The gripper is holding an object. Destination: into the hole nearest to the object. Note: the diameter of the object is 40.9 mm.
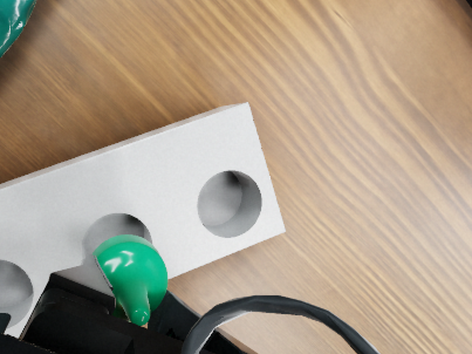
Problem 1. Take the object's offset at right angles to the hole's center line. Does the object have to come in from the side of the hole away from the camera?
Yes

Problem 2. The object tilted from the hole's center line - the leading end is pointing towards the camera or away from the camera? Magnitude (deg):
1° away

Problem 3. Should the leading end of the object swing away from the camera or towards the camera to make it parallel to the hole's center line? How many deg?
1° towards
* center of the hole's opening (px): [117, 248]
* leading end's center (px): [125, 272]
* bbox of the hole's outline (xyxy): [81, 213, 152, 282]
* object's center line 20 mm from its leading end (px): [130, 288]
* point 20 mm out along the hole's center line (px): [121, 260]
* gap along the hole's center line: 22.6 mm
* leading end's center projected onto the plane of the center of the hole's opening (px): [120, 257]
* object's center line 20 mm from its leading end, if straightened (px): [130, 289]
